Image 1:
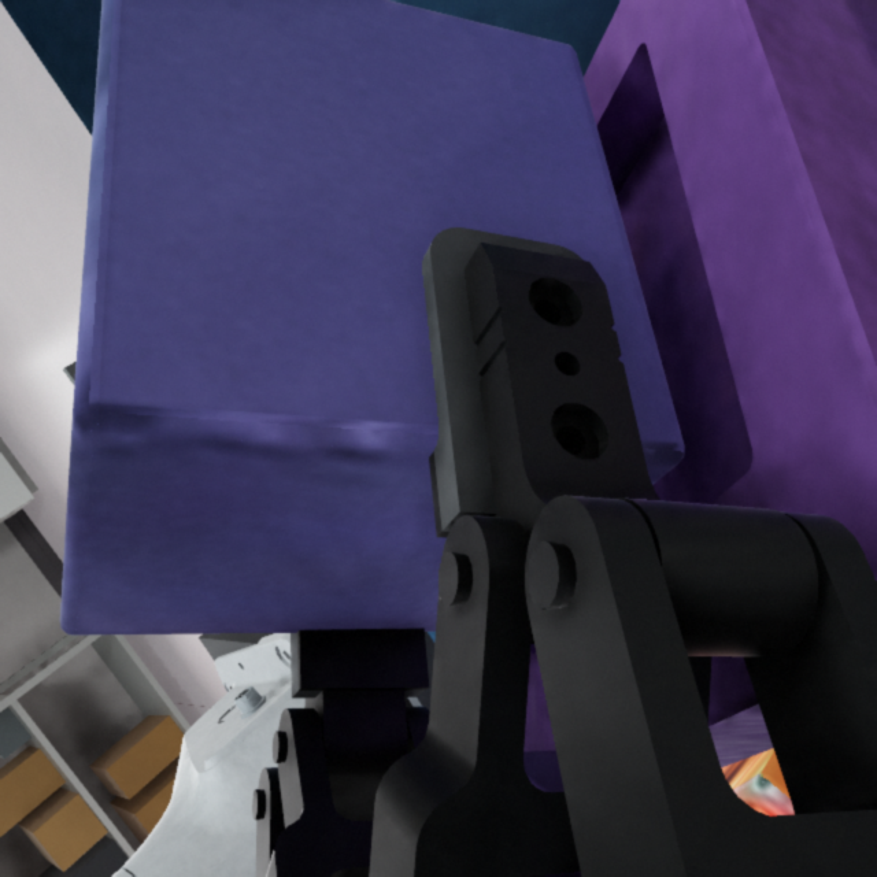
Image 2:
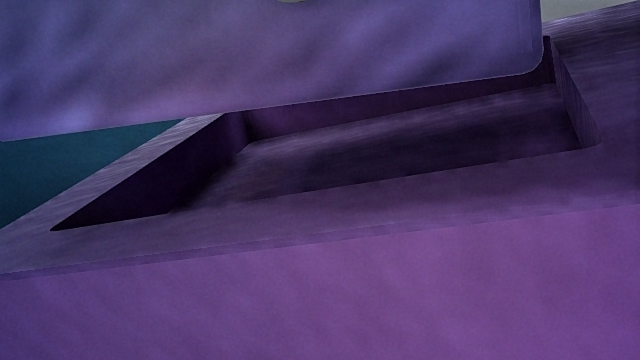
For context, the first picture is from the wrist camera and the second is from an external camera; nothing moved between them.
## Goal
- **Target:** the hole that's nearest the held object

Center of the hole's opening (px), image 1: [583, 369]
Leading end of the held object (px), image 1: [525, 361]
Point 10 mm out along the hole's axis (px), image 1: [526, 362]
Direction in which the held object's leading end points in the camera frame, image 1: [0.93, 0.06, 0.37]
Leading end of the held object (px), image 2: [309, 75]
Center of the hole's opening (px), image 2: [342, 115]
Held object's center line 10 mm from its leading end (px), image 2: [299, 16]
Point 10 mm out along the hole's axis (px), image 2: [328, 60]
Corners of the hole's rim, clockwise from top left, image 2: [43, 233], [239, 103], [548, 34], [607, 144]
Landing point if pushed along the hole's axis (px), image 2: [323, 123]
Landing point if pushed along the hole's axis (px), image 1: [572, 367]

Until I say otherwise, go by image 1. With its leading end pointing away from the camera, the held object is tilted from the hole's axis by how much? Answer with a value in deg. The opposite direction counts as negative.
6

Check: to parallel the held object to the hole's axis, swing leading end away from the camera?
No

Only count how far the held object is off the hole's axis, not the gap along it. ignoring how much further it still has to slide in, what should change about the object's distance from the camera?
make it closer

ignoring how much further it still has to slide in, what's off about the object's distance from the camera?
it's too far

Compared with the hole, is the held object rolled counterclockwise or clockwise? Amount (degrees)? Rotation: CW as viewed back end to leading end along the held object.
Clockwise, 1°
